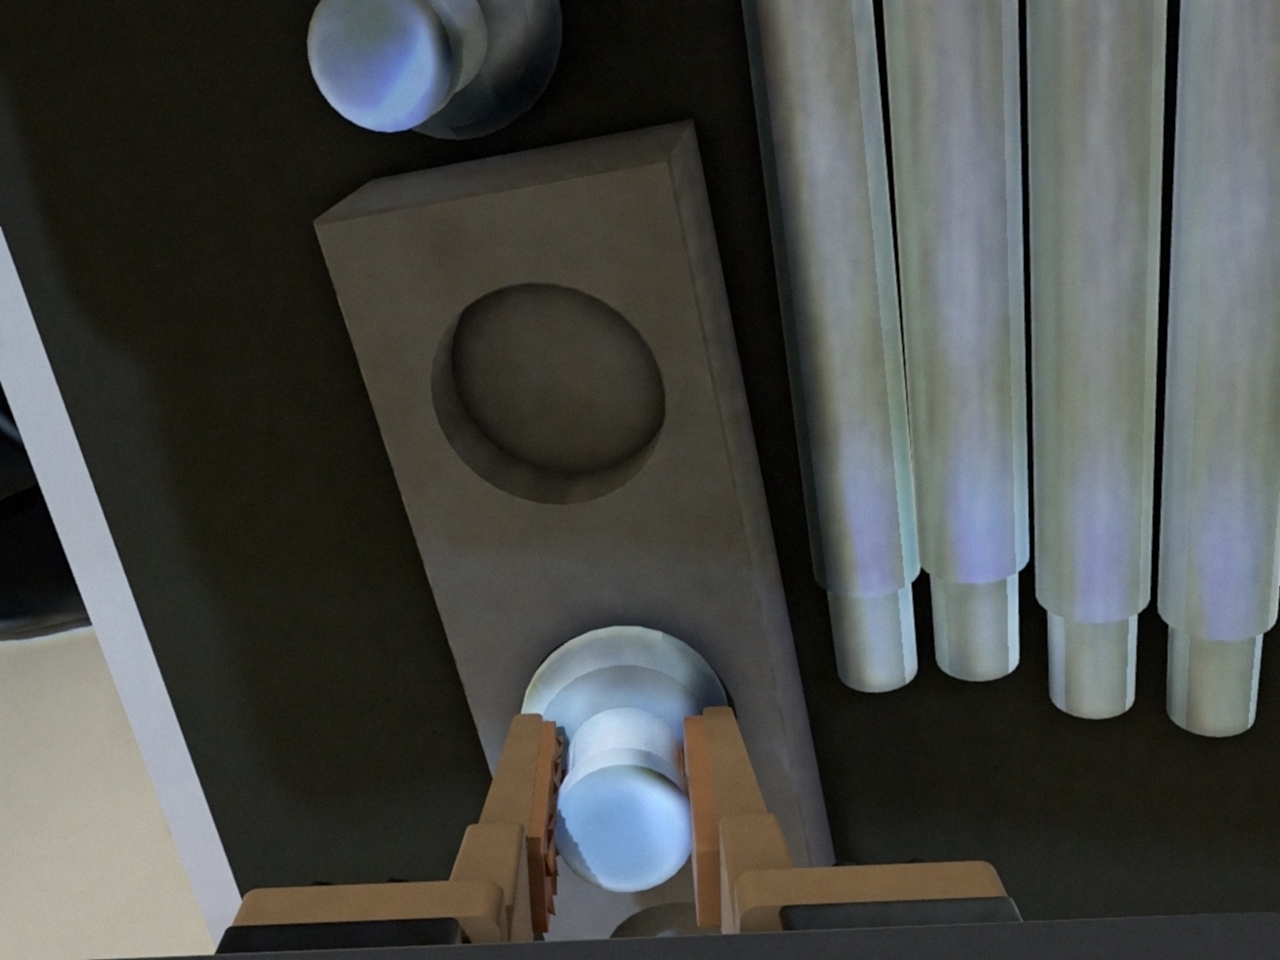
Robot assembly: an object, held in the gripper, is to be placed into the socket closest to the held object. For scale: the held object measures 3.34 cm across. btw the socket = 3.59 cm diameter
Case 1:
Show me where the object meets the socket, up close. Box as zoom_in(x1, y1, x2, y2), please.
zoom_in(440, 450, 950, 960)
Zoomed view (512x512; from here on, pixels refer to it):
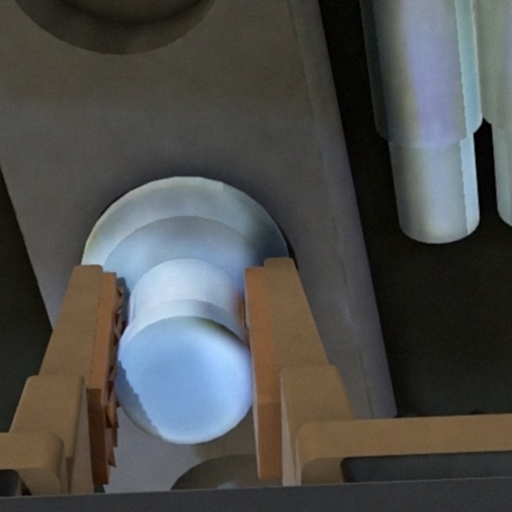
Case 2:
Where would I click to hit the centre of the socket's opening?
[191, 269]
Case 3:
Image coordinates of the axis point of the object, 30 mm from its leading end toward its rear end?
[185, 369]
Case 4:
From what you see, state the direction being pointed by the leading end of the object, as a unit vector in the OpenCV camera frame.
[-0.01, -0.25, 0.97]
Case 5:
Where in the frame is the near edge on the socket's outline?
[215, 183]
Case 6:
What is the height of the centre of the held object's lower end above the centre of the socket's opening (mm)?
7.7 mm
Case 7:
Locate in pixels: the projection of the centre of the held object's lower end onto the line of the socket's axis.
[183, 298]
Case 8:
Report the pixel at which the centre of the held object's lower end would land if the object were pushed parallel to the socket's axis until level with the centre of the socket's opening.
[194, 246]
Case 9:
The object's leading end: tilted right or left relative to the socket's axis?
left
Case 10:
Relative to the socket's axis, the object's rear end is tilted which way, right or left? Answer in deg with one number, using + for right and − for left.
+7
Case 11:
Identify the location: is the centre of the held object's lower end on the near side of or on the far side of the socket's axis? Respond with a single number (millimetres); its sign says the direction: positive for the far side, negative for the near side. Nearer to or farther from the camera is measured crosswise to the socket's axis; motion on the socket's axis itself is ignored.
-4.8
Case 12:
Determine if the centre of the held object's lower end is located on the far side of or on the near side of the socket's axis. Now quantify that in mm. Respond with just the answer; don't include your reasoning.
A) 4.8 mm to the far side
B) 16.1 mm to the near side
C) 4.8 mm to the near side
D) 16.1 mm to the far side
C
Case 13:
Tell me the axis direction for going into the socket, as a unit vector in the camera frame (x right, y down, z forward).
[0.16, -0.45, 0.88]
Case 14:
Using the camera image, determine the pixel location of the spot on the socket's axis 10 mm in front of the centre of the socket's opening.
[180, 307]
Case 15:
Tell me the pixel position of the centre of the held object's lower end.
[186, 275]
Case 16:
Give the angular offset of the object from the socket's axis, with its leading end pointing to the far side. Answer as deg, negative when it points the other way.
+14
